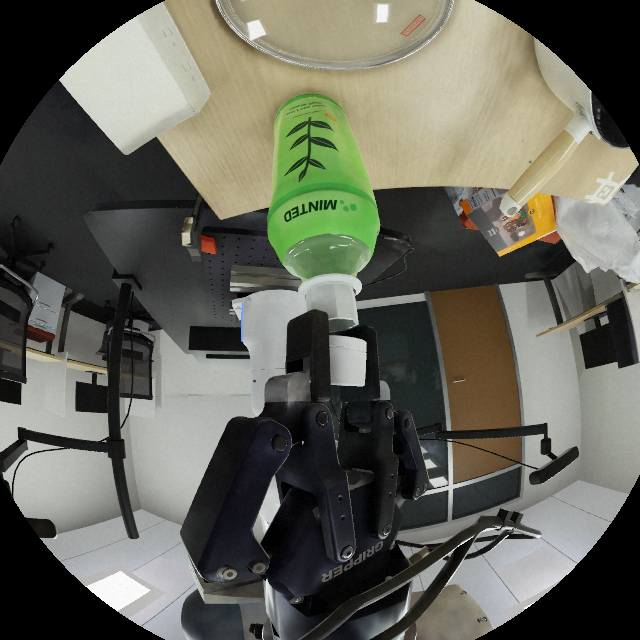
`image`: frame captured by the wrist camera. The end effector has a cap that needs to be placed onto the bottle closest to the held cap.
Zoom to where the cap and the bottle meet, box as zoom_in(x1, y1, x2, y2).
zoom_in(280, 310, 380, 410)
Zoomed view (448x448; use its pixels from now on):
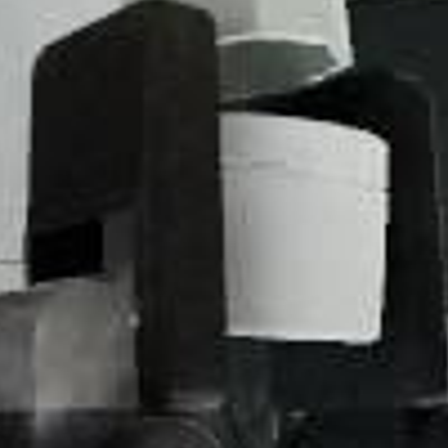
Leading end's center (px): [246, 138]
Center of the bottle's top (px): [241, 70]
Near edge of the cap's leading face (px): [242, 110]
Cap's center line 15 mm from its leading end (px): [238, 280]
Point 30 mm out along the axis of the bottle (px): [267, 351]
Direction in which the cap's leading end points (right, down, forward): [0.06, -0.97, 0.25]

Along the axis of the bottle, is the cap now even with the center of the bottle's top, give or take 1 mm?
No
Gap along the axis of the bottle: 8 mm
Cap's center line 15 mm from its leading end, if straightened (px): [259, 280]
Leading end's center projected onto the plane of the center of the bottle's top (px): [239, 70]

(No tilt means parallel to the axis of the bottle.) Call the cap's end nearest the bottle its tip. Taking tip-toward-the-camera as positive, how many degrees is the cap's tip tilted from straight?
2 degrees

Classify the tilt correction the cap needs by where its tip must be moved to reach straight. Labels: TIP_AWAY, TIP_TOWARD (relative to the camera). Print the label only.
TIP_AWAY

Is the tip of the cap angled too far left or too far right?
Too far right

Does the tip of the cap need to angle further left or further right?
Further left
